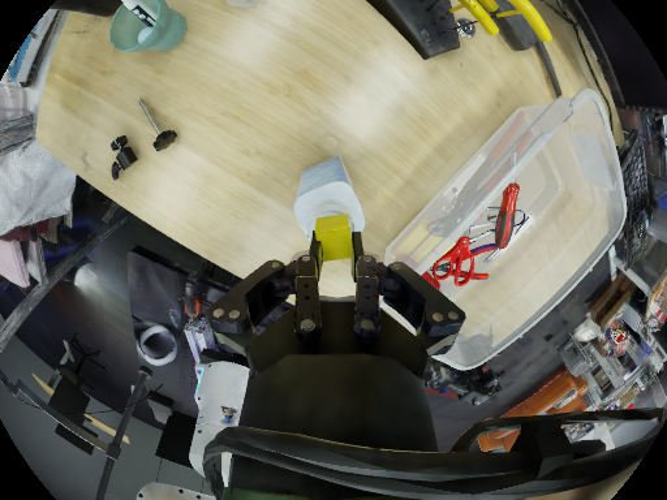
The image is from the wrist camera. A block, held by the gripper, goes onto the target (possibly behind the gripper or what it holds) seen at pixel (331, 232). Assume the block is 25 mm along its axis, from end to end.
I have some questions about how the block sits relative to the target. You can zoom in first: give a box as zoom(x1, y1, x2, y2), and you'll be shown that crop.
zoom(270, 170, 410, 310)
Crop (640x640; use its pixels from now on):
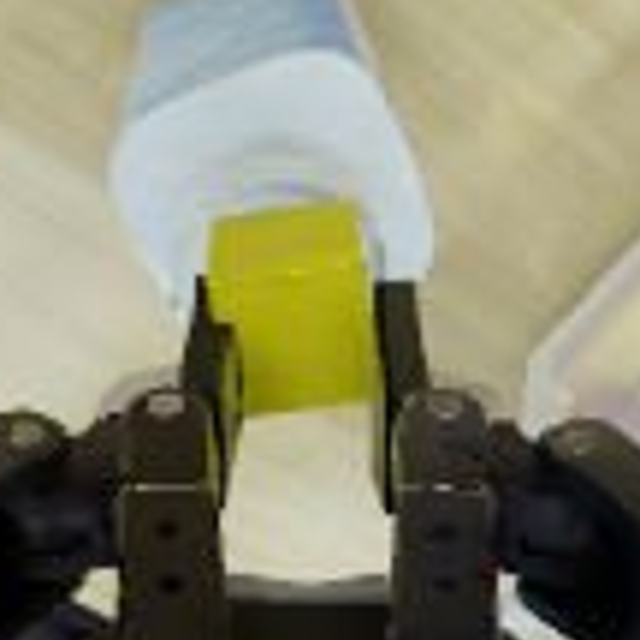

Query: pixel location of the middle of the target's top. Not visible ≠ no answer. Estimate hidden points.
[281, 283]

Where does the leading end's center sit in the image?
[291, 271]

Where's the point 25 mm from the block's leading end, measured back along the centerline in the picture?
[296, 343]

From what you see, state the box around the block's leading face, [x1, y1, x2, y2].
[209, 196, 368, 342]

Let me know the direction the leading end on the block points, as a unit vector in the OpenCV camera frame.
[-0.03, -0.52, 0.85]

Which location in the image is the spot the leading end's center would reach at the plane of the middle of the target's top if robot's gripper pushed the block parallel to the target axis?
[290, 263]

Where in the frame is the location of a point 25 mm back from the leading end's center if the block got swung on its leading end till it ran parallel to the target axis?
[296, 345]

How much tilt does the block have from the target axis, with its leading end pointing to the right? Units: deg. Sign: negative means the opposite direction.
0

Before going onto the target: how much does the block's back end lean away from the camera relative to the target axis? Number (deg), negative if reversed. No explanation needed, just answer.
-1

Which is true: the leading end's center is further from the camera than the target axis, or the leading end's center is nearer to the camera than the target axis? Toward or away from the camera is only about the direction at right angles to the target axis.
nearer

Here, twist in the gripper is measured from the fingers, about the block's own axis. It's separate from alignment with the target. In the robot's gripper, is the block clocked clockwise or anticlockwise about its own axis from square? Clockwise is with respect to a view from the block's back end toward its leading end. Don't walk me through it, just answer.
anticlockwise

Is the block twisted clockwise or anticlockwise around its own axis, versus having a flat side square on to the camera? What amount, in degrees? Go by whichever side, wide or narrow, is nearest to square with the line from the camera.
anticlockwise, 4 degrees

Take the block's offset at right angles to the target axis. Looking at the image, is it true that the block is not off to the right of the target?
No

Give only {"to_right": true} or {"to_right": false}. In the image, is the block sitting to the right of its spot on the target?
{"to_right": true}
